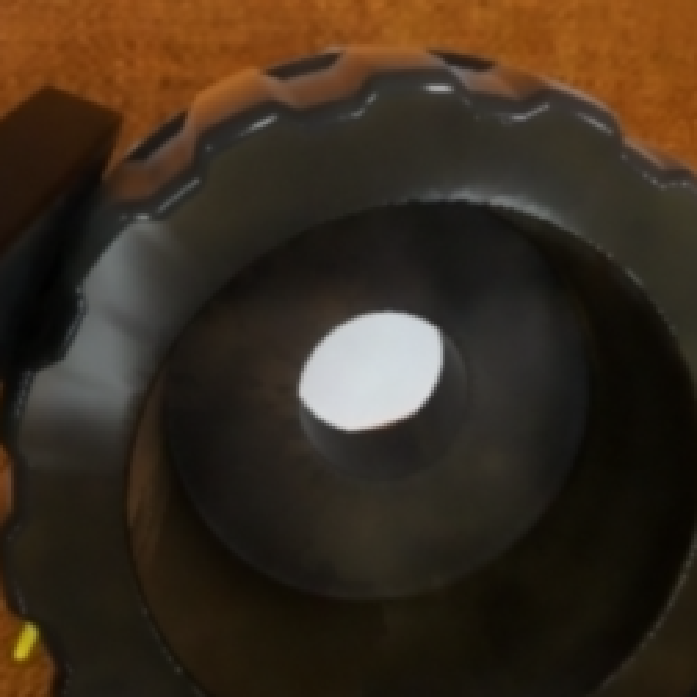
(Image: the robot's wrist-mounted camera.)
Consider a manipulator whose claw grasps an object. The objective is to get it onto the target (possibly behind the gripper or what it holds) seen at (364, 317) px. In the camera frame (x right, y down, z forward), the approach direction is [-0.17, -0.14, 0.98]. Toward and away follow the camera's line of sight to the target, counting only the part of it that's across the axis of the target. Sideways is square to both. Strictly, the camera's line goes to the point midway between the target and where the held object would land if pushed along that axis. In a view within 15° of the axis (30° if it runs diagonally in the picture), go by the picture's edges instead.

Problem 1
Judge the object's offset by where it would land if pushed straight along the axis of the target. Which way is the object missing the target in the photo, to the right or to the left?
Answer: It's missing it to the left.
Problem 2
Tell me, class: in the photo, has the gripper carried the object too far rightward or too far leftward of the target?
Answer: It has carried it too far leftward.
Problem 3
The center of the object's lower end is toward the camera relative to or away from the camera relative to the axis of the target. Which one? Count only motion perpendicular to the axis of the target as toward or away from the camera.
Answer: Away
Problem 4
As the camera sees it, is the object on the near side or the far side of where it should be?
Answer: the far side
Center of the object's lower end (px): (365, 355)
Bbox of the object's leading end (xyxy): [49, 47, 653, 643]
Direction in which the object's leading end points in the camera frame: [-0.16, -0.12, 0.98]
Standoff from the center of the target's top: 3.3 mm
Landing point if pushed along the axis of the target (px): (361, 345)
